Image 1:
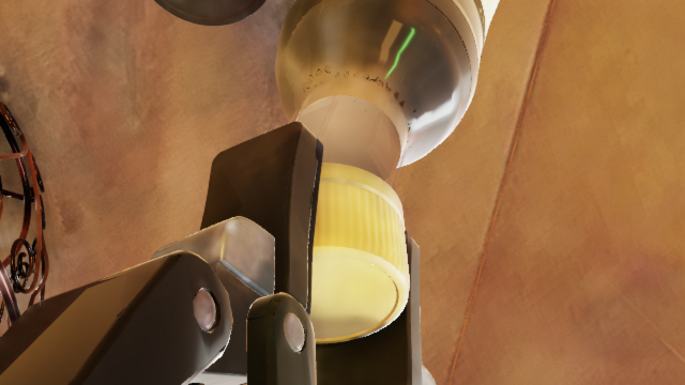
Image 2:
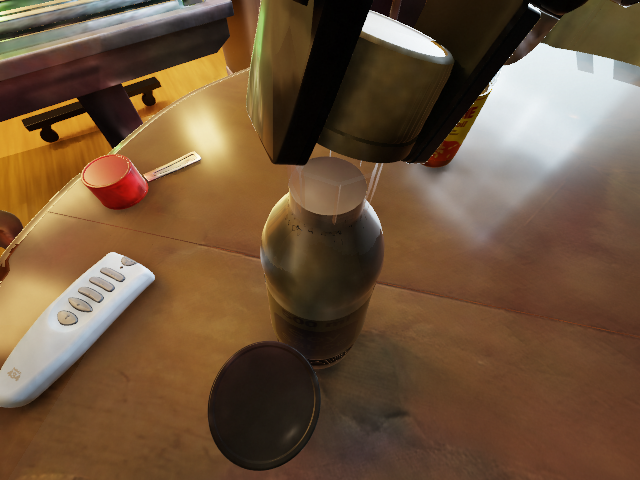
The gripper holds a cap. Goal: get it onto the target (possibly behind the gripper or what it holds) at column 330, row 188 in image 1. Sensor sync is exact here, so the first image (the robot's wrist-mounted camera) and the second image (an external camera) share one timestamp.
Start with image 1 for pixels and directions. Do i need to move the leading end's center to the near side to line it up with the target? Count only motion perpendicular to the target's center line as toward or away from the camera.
Yes

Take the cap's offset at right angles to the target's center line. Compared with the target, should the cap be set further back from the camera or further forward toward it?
Further forward

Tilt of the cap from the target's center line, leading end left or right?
Left

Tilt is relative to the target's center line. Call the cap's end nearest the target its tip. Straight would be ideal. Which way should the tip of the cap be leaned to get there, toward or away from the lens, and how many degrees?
Away from the lens, 9°

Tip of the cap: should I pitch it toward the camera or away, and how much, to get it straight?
Away, 9°

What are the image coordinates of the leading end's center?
(320, 219)

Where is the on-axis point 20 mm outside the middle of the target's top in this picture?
(309, 246)

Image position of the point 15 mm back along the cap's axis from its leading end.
(321, 279)

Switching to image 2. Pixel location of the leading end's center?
(348, 122)

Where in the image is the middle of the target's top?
(336, 147)

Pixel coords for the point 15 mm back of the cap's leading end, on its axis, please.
(373, 55)

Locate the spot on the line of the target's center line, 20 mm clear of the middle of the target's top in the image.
(344, 72)

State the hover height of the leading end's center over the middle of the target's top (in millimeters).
8.3

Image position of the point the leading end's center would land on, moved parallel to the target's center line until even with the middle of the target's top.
(345, 149)

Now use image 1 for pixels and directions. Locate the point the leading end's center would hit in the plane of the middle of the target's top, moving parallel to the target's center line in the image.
(328, 197)

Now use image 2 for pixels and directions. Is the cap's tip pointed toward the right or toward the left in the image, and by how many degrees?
Toward the left, 13°

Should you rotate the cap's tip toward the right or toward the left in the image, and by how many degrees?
Toward the right, 13°
